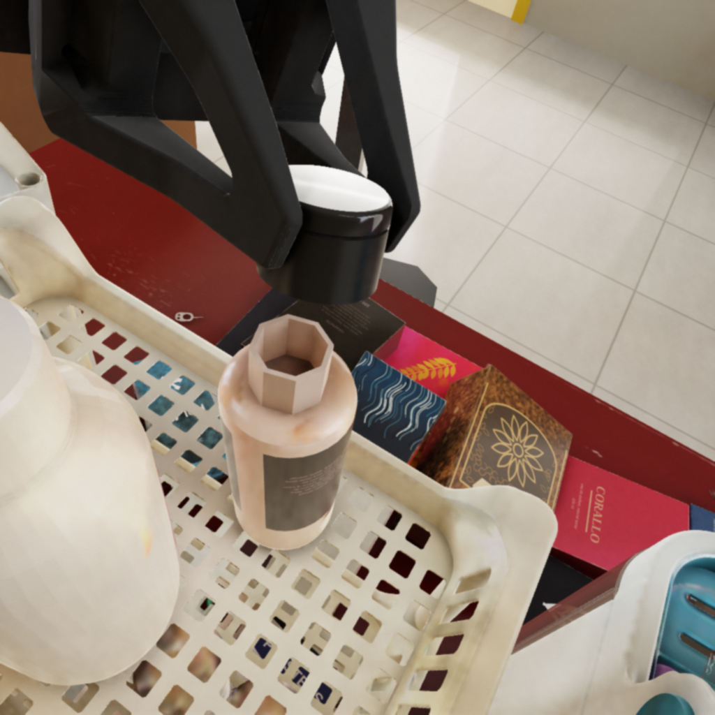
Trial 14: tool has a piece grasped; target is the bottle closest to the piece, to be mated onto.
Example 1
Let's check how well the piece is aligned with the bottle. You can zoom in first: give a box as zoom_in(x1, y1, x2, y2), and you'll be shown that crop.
zoom_in(150, 150, 450, 450)
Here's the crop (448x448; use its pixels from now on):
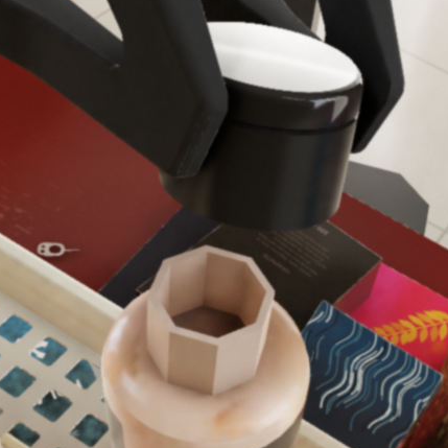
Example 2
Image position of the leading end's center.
x=250, y=183
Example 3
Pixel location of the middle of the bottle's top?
x=211, y=293
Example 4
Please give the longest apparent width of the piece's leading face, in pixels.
183 px
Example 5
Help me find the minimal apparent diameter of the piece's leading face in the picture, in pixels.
83 px
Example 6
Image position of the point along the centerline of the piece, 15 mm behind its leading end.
x=267, y=85
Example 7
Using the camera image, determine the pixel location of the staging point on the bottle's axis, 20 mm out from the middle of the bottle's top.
x=220, y=212
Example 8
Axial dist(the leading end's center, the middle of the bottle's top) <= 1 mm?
No
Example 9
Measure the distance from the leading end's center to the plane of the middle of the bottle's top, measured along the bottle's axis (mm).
29 mm
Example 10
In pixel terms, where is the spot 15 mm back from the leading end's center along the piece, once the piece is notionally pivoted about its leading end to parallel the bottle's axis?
x=261, y=101
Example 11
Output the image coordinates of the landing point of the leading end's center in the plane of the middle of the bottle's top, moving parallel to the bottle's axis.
x=234, y=304
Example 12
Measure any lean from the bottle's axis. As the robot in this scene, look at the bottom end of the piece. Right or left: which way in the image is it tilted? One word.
left
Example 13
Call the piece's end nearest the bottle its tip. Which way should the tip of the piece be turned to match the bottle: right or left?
Right
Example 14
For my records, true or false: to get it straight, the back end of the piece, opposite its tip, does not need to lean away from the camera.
True
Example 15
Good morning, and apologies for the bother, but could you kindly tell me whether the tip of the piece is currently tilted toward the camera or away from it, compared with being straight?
Toward
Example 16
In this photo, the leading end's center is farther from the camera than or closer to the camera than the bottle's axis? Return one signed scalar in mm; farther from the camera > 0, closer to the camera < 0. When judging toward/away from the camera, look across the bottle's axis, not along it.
-2
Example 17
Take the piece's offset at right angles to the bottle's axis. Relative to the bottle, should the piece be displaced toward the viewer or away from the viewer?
Away from the viewer
